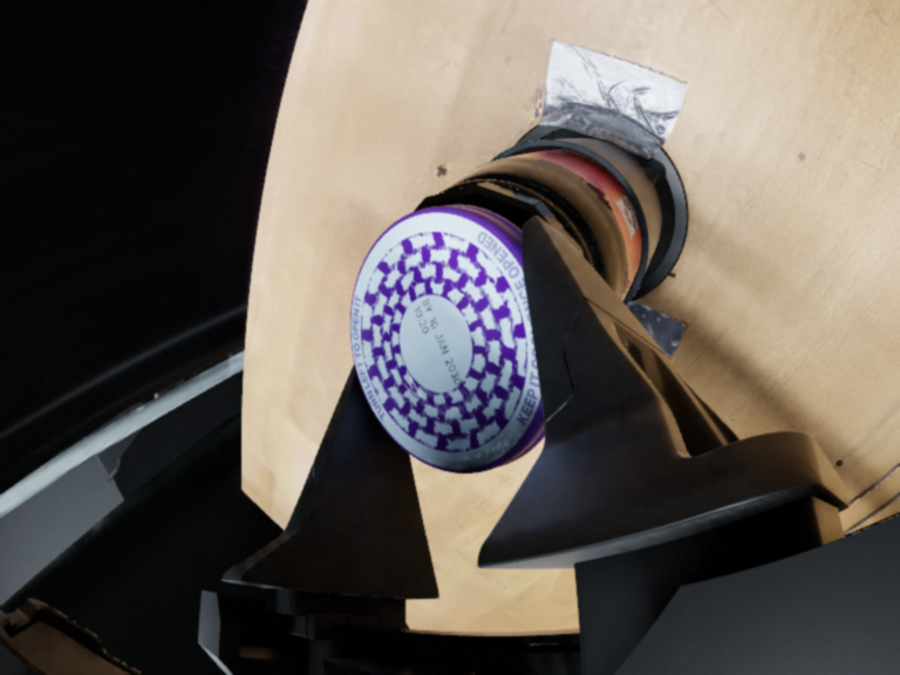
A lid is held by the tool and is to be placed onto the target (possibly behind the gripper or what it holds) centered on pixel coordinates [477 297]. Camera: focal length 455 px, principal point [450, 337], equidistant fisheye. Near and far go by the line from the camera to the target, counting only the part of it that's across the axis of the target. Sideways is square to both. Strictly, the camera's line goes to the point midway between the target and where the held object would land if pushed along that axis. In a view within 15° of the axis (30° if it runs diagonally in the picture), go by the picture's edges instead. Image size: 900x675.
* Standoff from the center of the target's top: 15 mm
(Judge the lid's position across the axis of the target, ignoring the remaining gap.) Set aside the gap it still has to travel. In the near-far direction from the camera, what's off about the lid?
It's too far from the camera.
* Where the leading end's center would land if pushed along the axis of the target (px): [476, 318]
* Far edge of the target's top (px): [415, 349]
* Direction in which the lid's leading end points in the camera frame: [0.65, -0.13, 0.75]
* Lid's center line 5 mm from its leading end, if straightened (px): [441, 349]
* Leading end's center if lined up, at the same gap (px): [451, 317]
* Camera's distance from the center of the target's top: 12.3 cm
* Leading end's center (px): [451, 340]
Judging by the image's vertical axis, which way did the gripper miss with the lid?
Down
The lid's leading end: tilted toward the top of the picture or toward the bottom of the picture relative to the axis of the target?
Down
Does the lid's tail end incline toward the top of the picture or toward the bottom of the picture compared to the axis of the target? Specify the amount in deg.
19 degrees up
